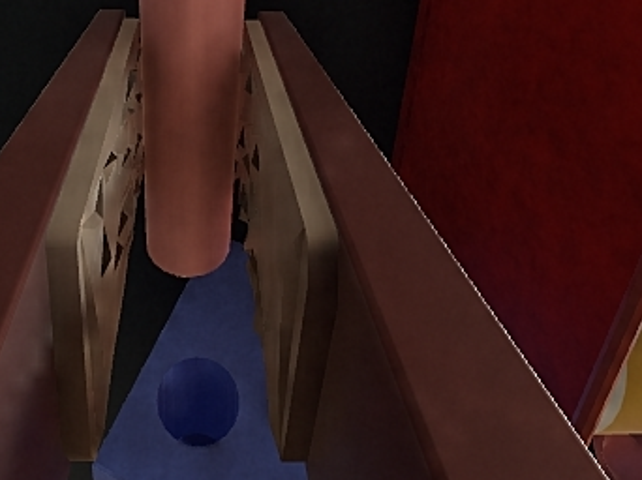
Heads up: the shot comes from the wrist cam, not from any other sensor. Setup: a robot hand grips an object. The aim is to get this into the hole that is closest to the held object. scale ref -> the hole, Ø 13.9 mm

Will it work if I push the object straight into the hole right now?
No. Shift the object 2 mm to the right and 2 mm nearer to the camera. Then guide it straight in.
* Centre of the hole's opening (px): (198, 398)
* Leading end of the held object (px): (188, 249)
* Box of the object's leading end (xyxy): [147, 219, 229, 284]
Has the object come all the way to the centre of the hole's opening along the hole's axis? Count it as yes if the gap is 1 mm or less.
No
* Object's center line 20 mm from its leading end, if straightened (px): (188, 137)
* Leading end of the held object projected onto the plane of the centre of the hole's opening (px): (188, 386)
